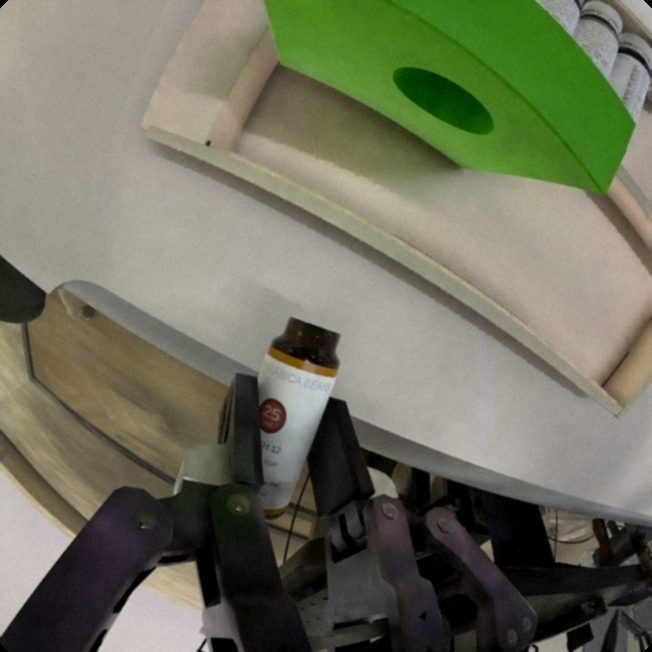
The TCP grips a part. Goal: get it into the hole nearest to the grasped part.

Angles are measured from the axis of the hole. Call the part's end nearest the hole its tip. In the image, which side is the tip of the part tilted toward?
Left
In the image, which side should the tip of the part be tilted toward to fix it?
Right
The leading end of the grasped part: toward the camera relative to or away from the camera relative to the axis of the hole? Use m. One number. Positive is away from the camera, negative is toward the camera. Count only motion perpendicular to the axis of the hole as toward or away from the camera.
0.0107
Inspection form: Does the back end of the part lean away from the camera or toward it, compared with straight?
The back end leans 25° toward the camera.
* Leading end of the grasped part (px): (315, 325)
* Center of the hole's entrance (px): (442, 102)
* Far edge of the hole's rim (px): (434, 116)
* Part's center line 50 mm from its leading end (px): (268, 459)
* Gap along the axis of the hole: 0.0763 m
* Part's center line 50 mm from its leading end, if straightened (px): (260, 421)
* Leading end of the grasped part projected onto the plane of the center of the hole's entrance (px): (439, 114)
